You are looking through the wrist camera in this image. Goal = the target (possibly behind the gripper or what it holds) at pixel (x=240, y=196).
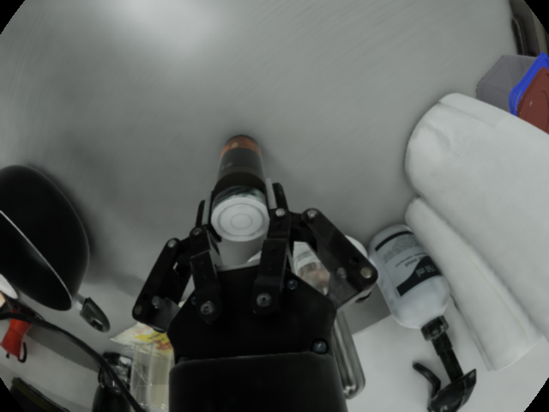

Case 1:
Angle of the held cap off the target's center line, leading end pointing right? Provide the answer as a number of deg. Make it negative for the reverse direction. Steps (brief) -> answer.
Leading end at (240, 208)
10 mm back along its center line: (241, 218)
If it were straight, that would be at (240, 217)
The difference has a component of 0.5 px right
At about 1.49 px/mm, that's 0.5 / 1.49 = 0.3 mm
Its back end leans asin(0.3 / 10) = 2° that way, so its leading end points left
Answer: -2

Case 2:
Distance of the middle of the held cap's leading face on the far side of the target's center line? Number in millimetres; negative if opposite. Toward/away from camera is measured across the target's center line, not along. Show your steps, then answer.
Leading end at (240, 208), target at (240, 196)
Gap along the axis ≈ 8.1 mm
Pushed straight on, it lands at (240, 202)
Its miss has a component of 5.5 px farther from the camera
Scale that way ≈ 1.14 px/mm
Offset = 5.5 / 1.14 = 4.8 mm
Answer: +4.8

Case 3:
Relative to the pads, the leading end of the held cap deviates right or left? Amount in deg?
left, 1 deg

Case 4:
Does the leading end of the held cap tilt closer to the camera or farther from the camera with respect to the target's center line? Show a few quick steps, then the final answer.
Leading end at (240, 208)
10 mm back along its center line: (241, 218)
If it were straight, that would be at (240, 217)
The difference has a component of 1.1 px farther from the camera
At about 1.17 px/mm, that's 1.1 / 1.17 = 0.9 mm
Its back end leans asin(0.9 / 10) = 5° that way, so its leading end points closer to the camera
Answer: closer
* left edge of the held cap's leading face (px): (212, 209)
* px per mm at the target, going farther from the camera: 1.2
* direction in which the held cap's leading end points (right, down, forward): [-0.15, -0.66, 0.74]
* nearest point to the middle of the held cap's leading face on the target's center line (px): (240, 203)
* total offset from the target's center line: 4.8 mm
